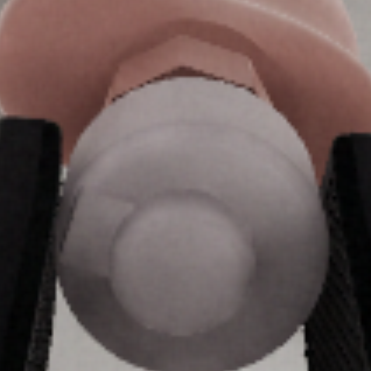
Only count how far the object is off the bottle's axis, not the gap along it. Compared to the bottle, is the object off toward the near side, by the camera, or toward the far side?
Toward the far side, 3 mm.

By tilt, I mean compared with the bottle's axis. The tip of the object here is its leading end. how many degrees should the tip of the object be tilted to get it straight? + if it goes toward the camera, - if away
-3°

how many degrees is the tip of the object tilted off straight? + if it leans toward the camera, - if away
+3°

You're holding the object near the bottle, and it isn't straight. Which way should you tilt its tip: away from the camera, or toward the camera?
away
